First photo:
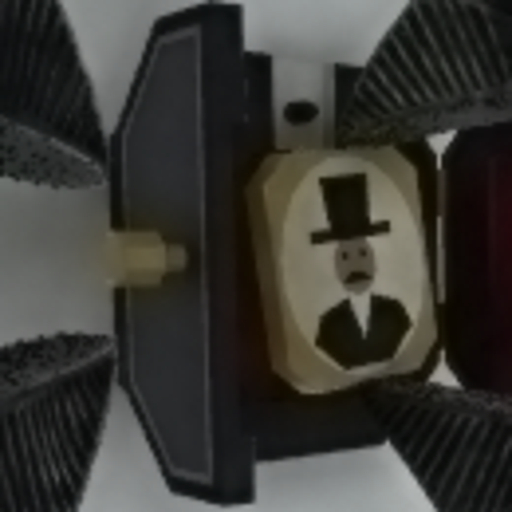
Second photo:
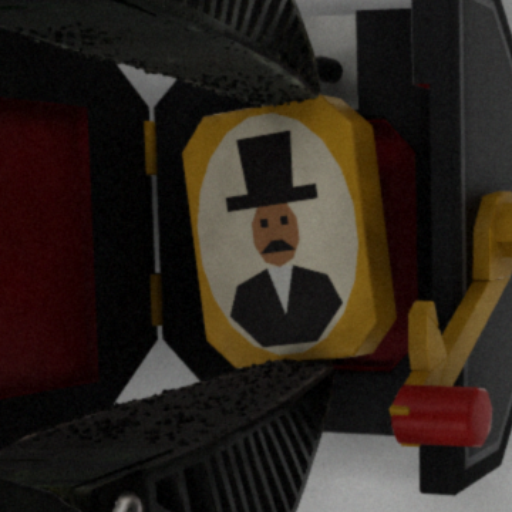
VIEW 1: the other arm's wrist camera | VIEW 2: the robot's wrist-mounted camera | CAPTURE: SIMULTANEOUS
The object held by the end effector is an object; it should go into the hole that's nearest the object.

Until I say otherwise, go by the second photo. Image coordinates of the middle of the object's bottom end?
(300, 234)

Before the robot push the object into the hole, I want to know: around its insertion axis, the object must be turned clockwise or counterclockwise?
Clockwise

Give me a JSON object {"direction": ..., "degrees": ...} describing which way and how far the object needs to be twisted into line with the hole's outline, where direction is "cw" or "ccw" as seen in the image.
{"direction": "cw", "degrees": 8}

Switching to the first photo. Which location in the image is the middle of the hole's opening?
(310, 278)

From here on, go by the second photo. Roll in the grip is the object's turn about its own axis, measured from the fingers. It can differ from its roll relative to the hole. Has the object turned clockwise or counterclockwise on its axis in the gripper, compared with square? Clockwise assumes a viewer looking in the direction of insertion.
counterclockwise

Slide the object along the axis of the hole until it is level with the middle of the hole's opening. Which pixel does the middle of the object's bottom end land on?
(324, 233)

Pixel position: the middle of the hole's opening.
(322, 245)

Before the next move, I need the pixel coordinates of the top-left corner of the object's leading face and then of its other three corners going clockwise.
(203, 124), (370, 93), (402, 349), (234, 367)

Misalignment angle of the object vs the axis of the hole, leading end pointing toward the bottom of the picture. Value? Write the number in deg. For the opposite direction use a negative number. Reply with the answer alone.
+1

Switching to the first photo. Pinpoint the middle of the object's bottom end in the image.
(336, 266)

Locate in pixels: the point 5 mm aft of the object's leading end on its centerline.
(350, 266)

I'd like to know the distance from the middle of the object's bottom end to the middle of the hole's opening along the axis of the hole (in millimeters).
8.2

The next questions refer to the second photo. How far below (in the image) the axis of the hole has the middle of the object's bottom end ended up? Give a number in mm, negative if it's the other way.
-2.4

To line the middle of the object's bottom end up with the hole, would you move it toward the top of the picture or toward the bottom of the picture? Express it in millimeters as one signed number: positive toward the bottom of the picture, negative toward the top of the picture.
+2.4

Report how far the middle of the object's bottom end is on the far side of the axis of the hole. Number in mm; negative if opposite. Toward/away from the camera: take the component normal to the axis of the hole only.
-0.5

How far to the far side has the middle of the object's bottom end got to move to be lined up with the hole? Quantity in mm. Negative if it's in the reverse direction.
+0.5

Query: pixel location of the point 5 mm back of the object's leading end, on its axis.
(283, 234)

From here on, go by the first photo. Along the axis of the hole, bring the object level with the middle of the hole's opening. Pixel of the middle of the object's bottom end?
(311, 267)

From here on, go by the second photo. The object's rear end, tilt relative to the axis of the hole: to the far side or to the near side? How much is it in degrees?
4 degrees to the far side

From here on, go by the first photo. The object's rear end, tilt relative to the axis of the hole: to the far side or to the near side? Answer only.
near side
